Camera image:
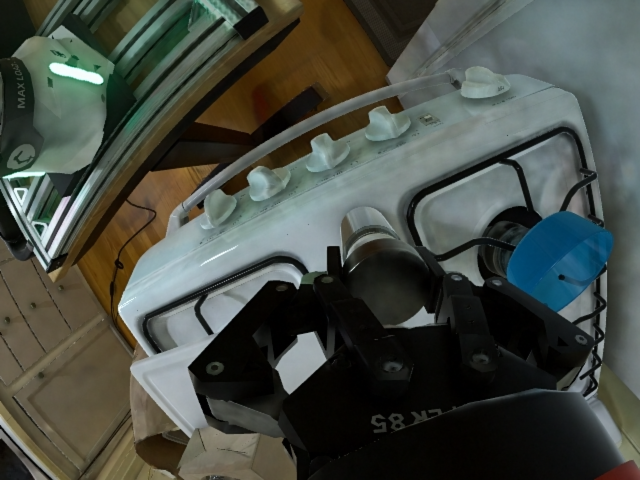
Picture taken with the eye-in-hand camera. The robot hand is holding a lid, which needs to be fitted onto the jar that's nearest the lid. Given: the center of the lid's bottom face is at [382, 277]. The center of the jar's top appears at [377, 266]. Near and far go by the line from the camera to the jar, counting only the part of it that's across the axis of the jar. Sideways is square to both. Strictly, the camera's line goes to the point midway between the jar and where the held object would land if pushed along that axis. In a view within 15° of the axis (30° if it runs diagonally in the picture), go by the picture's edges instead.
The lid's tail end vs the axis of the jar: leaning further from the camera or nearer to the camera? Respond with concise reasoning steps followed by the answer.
Leading end at [382, 277]
10 mm back along its center line: [386, 287]
If it were straight, that would be at [385, 285]
The difference has a component of 2.2 px further from the camera
At about 1.86 px/mm, that's 2.2 / 1.86 = 1.2 mm
Its tail end leans asin(1.2 / 10) = 7° that way, so its leading end points nearer to the camera
So: further
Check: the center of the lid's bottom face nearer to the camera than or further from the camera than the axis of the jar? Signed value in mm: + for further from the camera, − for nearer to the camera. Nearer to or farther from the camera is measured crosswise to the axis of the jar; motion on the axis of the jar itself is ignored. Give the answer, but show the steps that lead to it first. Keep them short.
Leading end at [382, 277], jar at [377, 266]
Gap along the axis ≈ 34.6 mm
Pushed straight on, it lands at [374, 255]
Its miss has a component of 11.5 px nearer to the camera
Scale that way ≈ 1.51 px/mm
Offset = 11.5 / 1.51 = 7.6 mm
So: -7.6
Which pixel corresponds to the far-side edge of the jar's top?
[387, 292]
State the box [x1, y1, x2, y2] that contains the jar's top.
[346, 235, 408, 294]
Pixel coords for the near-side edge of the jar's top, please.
[367, 237]
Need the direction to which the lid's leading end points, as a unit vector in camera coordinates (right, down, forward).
[-0.01, -0.38, 0.92]
